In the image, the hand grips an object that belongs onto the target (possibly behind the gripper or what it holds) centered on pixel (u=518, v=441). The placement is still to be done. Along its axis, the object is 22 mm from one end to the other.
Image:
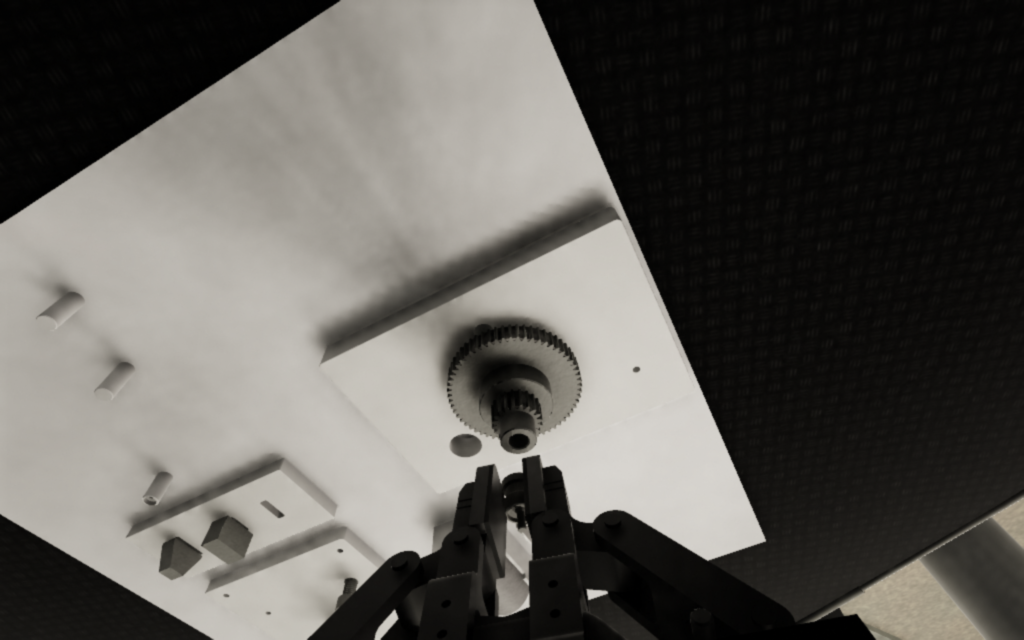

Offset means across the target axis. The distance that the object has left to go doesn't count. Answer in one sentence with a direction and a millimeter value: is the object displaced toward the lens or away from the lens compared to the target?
It is displaced 9.9 mm away from the lens.
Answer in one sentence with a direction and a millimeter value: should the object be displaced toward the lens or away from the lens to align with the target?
It should be displaced 9.9 mm toward the lens.
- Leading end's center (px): [518, 482]
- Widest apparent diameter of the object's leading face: 34 px
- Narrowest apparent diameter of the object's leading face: 22 px
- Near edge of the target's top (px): [517, 428]
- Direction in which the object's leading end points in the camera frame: [-0.06, -0.57, 0.82]
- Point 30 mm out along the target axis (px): [523, 501]
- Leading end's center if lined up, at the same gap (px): [520, 465]
